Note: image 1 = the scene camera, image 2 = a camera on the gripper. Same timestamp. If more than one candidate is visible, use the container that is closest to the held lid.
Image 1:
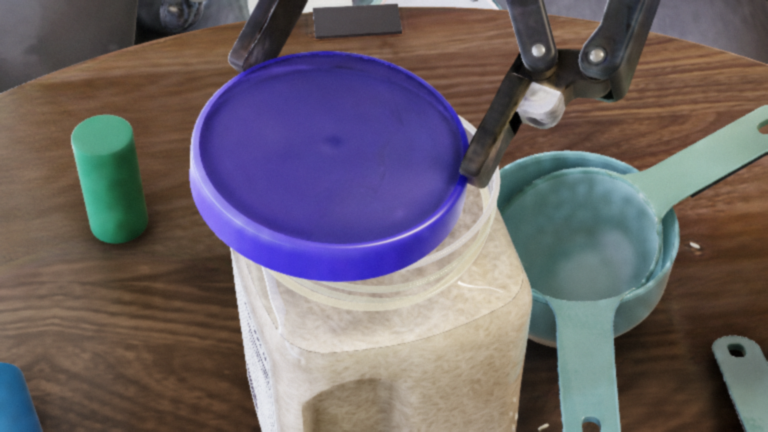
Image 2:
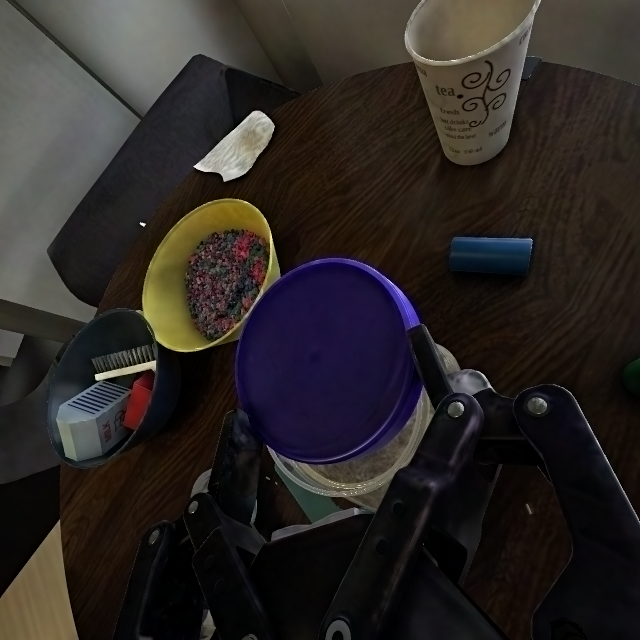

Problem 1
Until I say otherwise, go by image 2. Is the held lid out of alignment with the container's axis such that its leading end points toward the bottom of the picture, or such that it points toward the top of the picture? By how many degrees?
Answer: 4° up

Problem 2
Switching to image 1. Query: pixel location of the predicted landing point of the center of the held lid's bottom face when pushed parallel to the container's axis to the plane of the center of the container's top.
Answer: (330, 194)

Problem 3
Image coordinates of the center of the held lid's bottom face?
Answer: (329, 174)

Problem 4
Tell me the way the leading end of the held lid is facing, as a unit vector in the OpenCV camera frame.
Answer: [-0.08, 0.65, 0.75]

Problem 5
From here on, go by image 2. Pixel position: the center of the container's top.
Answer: (332, 398)

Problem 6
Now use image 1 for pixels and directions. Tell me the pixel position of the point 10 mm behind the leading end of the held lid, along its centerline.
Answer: (330, 154)

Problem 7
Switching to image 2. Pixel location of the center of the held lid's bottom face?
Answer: (329, 358)

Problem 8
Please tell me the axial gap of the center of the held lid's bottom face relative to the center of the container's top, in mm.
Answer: 10

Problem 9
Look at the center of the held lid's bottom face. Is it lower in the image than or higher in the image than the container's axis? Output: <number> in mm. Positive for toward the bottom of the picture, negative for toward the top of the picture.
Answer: -18

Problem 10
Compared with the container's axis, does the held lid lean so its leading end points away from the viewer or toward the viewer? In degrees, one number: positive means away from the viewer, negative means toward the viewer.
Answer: -4

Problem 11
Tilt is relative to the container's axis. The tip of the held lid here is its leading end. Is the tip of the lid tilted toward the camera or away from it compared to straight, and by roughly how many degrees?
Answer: Toward the camera, 4°

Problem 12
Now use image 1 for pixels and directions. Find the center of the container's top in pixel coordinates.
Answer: (374, 175)

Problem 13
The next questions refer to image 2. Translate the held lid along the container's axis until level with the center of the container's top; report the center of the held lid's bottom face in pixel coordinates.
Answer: (336, 362)

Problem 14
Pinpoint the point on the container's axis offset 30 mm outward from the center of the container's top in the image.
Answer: (305, 391)

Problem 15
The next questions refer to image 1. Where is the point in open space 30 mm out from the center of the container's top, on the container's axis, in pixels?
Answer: (373, 112)

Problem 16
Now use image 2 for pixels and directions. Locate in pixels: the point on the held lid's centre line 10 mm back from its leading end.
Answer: (319, 355)
